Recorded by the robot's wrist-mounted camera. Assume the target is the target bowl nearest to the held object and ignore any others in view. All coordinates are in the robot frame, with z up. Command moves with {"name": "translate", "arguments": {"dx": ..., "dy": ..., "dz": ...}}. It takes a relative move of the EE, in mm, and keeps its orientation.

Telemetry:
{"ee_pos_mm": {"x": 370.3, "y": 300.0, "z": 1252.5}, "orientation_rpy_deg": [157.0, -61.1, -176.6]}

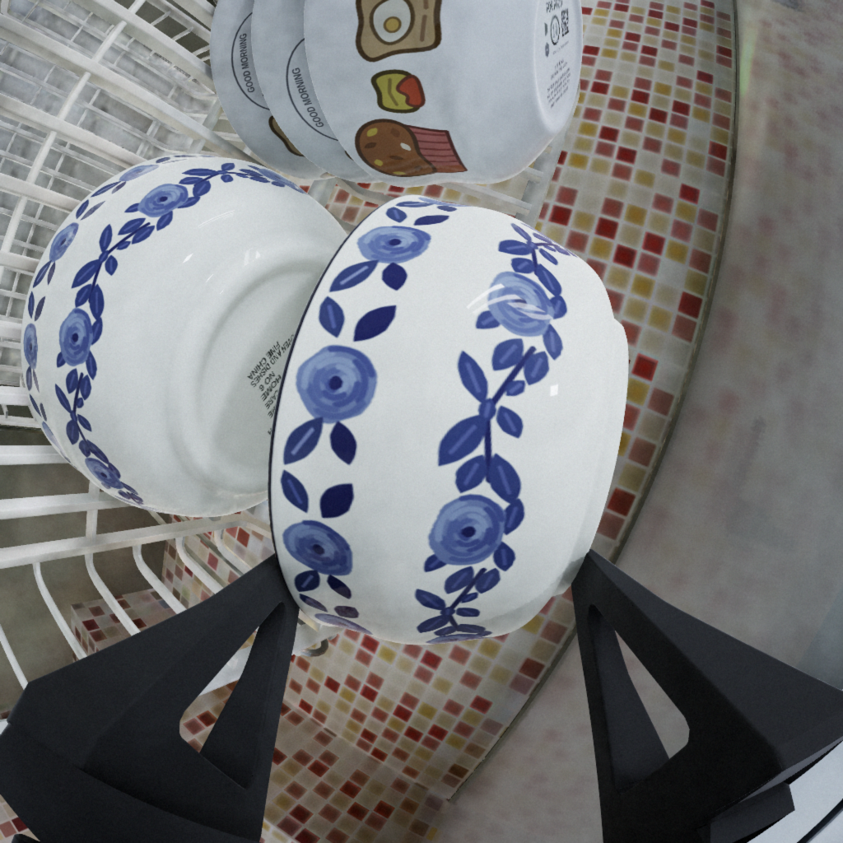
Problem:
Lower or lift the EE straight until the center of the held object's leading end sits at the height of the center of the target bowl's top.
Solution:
{"name": "translate", "arguments": {"dx": 0.0, "dy": 0.0, "dz": -33.0}}
